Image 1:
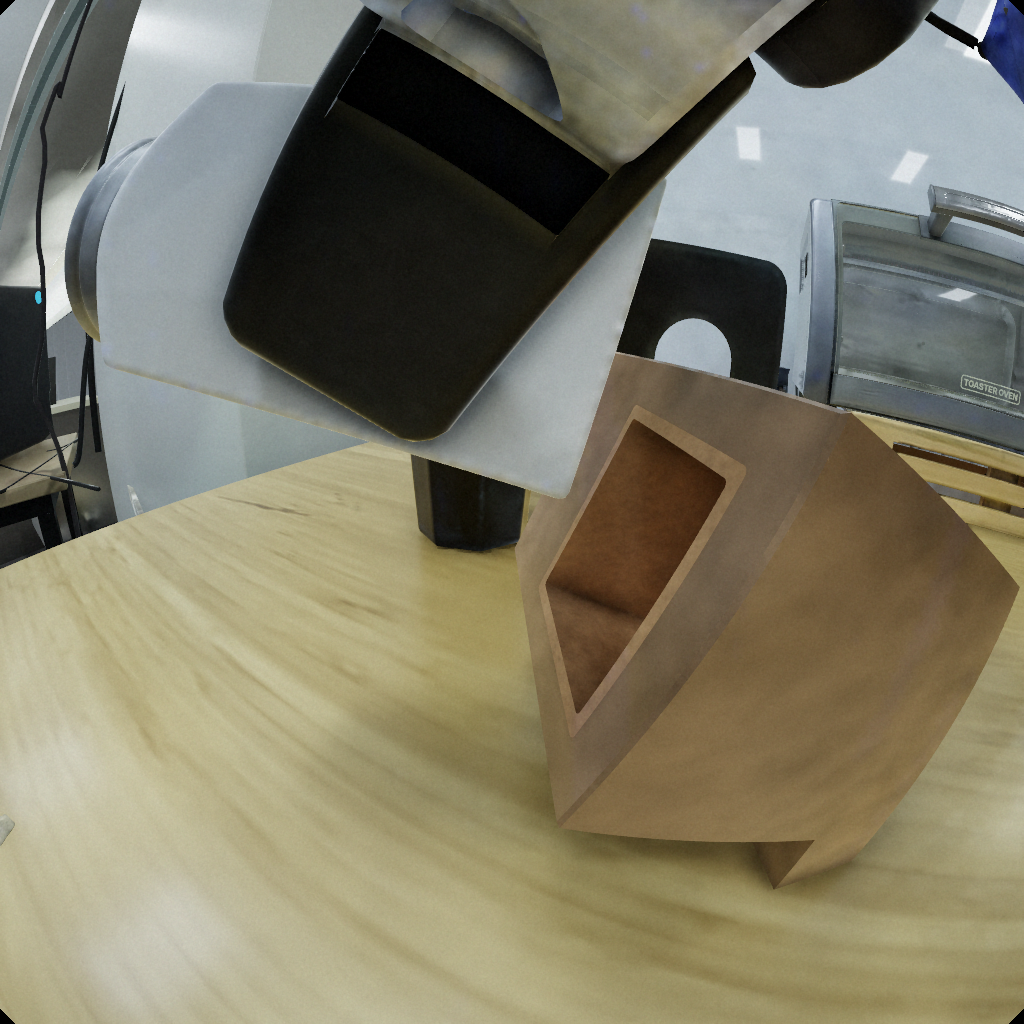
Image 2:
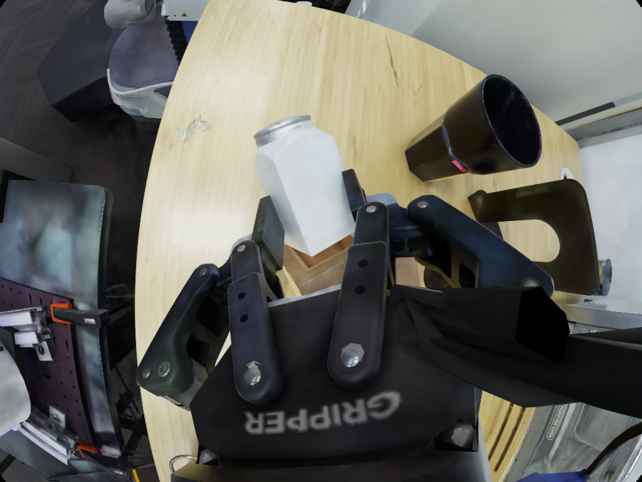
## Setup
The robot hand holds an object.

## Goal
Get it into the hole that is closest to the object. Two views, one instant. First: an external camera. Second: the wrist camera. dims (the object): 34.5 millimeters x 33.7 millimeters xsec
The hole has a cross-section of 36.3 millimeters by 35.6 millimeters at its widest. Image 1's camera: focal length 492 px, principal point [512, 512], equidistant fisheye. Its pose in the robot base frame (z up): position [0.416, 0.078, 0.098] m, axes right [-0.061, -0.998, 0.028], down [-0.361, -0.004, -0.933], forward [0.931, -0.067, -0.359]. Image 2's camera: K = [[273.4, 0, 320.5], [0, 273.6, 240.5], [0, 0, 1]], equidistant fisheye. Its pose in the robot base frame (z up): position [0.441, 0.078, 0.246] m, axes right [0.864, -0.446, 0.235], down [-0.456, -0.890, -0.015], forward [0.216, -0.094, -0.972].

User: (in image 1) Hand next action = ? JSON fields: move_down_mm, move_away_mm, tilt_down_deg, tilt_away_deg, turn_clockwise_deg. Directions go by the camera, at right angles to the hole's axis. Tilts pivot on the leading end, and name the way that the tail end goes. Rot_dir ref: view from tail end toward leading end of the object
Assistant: {"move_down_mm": 22.7, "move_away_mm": 7.4, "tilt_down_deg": -6, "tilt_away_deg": -3, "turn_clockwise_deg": 9}
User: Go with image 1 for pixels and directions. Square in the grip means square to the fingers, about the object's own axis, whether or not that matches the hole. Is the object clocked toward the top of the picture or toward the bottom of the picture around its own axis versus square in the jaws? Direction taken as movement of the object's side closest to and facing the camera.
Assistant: Up
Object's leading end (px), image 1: [583, 348]
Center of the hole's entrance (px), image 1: [612, 547]
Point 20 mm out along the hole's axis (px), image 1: [489, 495]
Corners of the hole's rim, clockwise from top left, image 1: [633, 418], [728, 480], [576, 716], [544, 583]
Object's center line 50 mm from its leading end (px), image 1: [219, 252]
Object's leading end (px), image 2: [323, 236]
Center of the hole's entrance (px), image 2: [323, 244]
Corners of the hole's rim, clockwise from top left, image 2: [291, 247], [334, 224], [358, 241], [308, 268]
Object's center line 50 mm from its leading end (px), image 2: [291, 151]
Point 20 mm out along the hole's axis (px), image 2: [313, 218]
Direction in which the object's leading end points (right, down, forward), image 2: [0.33, 0.87, 0.36]
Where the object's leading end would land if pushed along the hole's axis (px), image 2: [332, 261]
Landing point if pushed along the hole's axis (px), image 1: [701, 411]
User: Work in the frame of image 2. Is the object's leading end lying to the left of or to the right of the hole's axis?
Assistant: Right
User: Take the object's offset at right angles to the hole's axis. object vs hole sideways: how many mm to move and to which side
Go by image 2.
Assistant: 1.8 mm, left
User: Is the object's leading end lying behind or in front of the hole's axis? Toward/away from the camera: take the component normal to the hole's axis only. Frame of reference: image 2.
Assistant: In front
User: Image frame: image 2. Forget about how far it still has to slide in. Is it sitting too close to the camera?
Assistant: Yes
